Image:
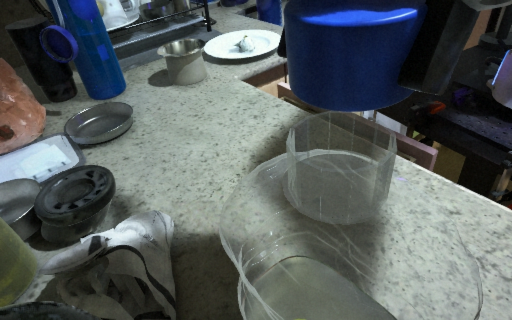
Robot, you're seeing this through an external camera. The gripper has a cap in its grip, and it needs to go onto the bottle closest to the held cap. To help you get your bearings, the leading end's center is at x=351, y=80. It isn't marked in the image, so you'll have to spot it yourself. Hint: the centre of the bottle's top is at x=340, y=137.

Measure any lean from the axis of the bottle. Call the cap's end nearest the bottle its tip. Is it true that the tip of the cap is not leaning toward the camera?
Yes

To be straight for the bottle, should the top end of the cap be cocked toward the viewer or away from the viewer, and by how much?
Away from the viewer, 2°

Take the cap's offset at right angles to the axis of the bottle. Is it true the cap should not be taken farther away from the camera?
Yes

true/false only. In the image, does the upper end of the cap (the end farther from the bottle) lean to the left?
true

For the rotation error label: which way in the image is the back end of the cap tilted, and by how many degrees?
Left, 2°
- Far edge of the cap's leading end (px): x=352, y=54
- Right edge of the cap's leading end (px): x=418, y=79
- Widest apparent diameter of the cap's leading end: 130 px
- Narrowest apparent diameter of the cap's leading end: 59 px
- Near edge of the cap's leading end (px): x=349, y=114
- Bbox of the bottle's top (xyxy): [287, 110, 396, 172]
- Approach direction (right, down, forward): [0.10, 0.78, 0.62]
